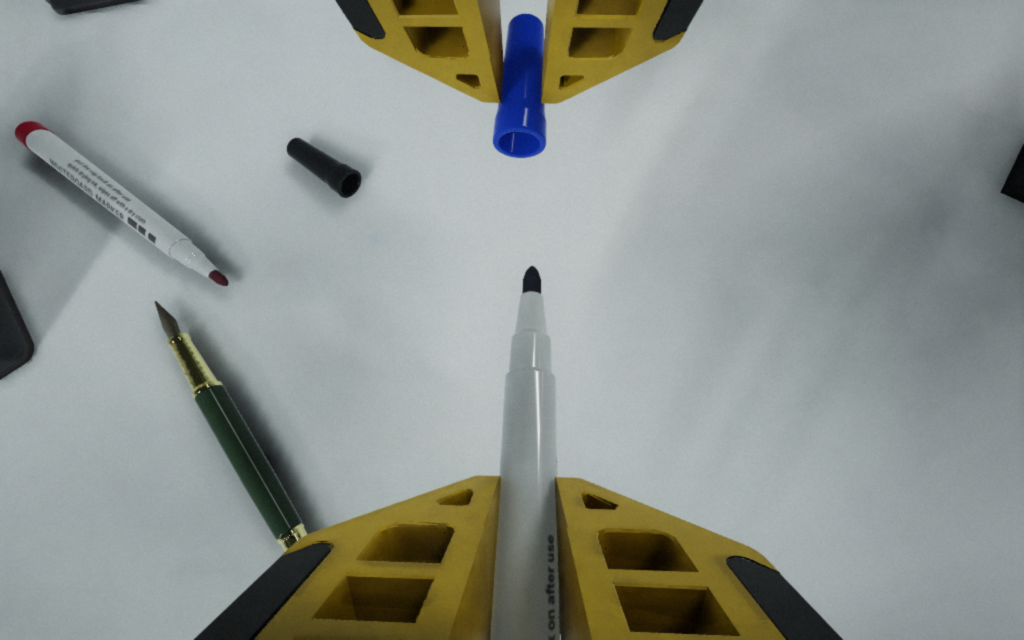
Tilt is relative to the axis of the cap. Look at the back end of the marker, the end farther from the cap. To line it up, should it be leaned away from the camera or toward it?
Away
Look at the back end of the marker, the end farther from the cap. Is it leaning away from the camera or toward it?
Toward it
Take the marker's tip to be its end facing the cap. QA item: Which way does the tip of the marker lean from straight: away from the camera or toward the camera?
The tip leans 16° away from the camera.
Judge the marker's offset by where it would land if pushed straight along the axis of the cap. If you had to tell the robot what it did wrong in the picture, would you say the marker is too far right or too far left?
I'd say it's too far right.
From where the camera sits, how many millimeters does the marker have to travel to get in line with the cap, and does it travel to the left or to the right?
5 mm, to the left
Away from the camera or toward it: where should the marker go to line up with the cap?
Toward it
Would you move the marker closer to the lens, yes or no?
Yes
